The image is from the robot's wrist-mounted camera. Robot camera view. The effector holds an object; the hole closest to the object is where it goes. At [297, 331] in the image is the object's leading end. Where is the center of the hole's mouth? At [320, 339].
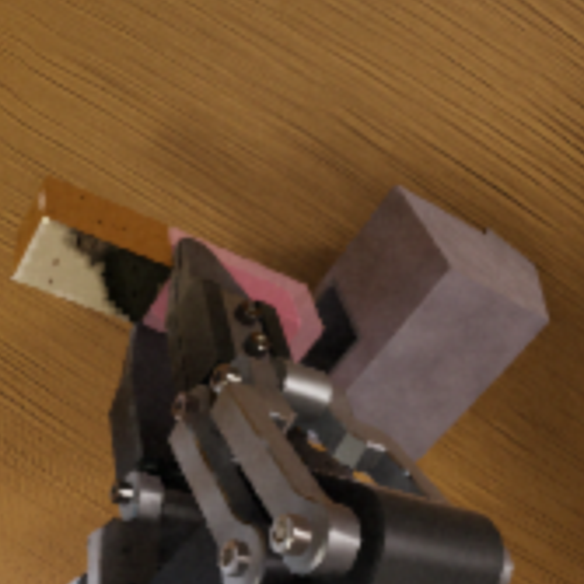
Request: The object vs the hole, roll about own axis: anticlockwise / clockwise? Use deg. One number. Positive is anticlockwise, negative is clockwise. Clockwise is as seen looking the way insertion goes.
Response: 0

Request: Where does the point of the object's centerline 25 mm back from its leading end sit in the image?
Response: [222, 301]

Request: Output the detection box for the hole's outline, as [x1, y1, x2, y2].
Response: [288, 283, 357, 397]

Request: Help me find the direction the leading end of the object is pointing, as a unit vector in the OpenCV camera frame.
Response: [0.84, 0.31, 0.45]

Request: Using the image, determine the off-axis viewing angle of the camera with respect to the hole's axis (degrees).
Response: 57

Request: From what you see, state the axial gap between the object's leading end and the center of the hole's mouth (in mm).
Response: 9

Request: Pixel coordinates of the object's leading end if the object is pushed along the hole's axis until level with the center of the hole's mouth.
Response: [322, 341]
